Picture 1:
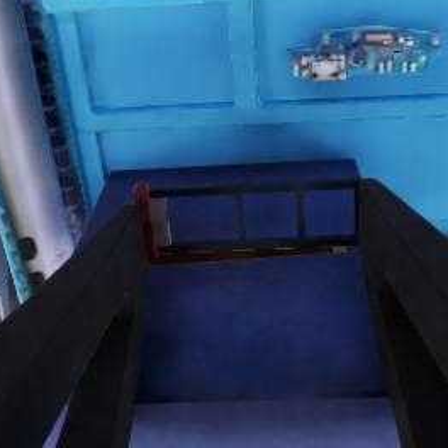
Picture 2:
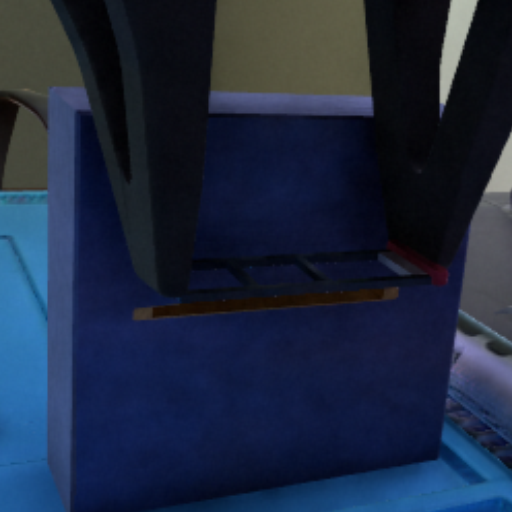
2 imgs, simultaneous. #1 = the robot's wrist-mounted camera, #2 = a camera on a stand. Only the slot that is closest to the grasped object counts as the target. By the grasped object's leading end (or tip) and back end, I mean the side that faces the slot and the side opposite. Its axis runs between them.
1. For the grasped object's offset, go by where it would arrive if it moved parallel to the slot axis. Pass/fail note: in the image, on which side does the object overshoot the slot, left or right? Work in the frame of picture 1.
Right

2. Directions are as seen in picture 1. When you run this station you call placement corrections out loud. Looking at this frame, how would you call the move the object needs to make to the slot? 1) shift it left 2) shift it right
1

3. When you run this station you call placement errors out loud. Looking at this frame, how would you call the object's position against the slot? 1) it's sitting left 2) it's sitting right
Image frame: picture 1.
2

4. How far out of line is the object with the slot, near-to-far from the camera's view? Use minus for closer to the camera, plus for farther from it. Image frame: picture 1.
-12.1 mm

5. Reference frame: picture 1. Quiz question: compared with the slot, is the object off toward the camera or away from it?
Toward it
